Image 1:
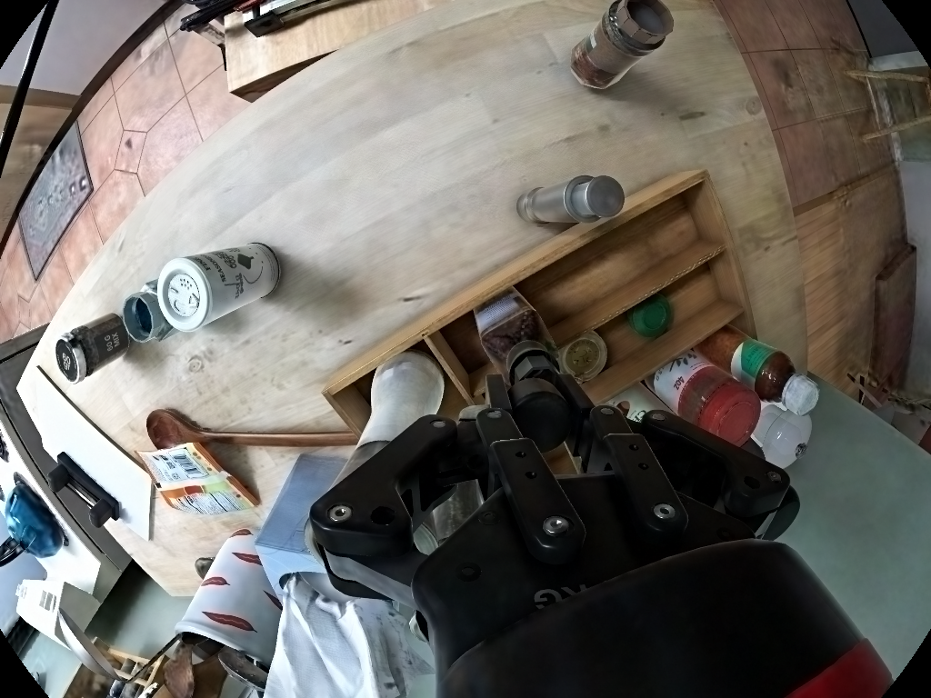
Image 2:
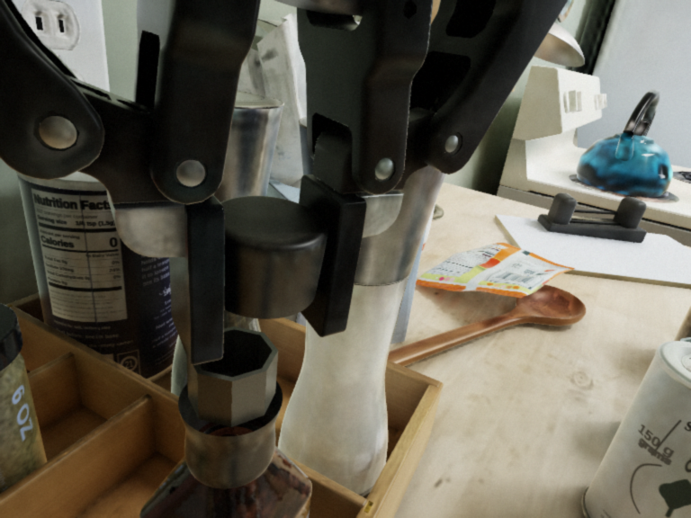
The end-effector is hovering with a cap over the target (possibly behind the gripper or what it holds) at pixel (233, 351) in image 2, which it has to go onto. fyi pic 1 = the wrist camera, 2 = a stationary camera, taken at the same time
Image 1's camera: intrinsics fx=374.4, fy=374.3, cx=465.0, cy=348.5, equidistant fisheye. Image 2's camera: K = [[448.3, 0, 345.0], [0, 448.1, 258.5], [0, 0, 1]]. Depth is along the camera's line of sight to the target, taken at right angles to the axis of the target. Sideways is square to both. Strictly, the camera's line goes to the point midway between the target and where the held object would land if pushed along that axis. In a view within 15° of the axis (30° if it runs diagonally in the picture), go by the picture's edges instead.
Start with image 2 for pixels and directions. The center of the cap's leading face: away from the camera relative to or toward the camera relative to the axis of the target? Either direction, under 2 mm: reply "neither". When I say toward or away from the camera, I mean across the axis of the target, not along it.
Away
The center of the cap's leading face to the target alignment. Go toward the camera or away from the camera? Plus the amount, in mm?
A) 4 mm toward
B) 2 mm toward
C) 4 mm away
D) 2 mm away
A
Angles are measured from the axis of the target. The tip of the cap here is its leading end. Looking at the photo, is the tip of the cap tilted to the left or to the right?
To the left.
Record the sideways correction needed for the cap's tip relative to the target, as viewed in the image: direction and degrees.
Right, 2°
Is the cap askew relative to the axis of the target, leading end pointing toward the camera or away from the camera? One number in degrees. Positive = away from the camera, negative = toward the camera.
5
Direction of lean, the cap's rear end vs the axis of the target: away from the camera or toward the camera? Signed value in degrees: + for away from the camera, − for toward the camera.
-5
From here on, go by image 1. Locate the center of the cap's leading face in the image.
(531, 407)
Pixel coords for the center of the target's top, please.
(540, 386)
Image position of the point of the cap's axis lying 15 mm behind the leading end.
(538, 421)
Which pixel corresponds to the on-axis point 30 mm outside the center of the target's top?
(556, 418)
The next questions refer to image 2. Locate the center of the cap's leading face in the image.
(262, 285)
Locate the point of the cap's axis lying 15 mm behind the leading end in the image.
(267, 231)
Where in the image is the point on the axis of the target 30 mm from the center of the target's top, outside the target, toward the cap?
(235, 241)
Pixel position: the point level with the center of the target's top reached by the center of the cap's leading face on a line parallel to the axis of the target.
(259, 341)
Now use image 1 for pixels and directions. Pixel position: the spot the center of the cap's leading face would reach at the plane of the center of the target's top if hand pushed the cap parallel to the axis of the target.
(524, 390)
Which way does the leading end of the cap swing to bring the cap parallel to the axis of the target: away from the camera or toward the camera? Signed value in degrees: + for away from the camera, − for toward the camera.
-5
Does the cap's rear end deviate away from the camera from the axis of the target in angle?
No
